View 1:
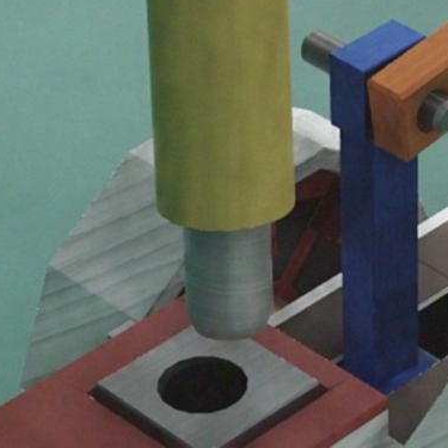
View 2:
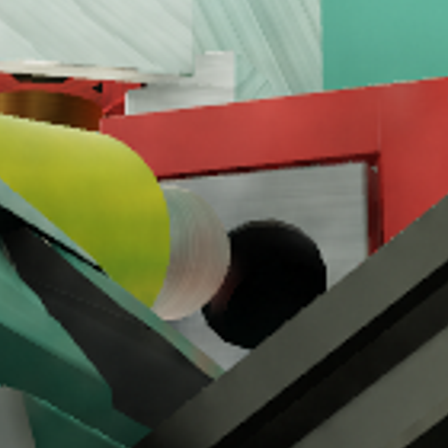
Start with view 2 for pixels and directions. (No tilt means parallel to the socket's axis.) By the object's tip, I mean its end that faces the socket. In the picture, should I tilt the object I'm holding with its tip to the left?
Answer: Yes
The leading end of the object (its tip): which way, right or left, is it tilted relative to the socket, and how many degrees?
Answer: Right, 10°
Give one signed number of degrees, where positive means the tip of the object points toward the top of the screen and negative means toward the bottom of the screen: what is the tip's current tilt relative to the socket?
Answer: 10
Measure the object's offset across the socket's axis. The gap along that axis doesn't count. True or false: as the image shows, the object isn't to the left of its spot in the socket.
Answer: False
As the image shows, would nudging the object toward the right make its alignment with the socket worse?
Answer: No
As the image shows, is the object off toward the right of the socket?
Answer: No
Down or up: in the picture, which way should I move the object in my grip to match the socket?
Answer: down
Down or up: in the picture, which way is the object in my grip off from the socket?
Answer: up
